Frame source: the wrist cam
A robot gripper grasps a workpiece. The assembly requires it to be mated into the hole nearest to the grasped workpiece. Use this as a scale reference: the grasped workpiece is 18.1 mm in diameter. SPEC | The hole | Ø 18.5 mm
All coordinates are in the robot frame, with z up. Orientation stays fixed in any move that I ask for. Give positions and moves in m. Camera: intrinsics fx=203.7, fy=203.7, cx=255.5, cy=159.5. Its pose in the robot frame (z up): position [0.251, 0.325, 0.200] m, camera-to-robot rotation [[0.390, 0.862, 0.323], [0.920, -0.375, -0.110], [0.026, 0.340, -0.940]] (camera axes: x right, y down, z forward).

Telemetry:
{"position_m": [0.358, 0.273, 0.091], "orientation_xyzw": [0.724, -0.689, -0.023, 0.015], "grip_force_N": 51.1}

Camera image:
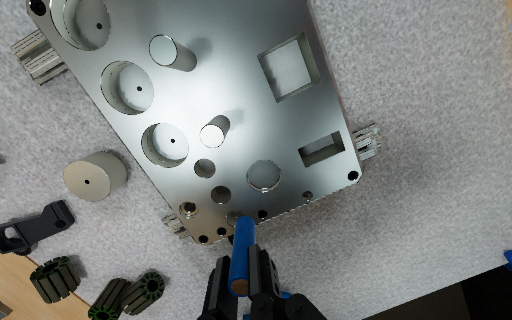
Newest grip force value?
51.1 N
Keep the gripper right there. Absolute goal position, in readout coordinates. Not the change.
[0.358, 0.273, 0.091]
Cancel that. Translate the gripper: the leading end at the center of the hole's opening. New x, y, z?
[0.357, 0.263, 0.079]
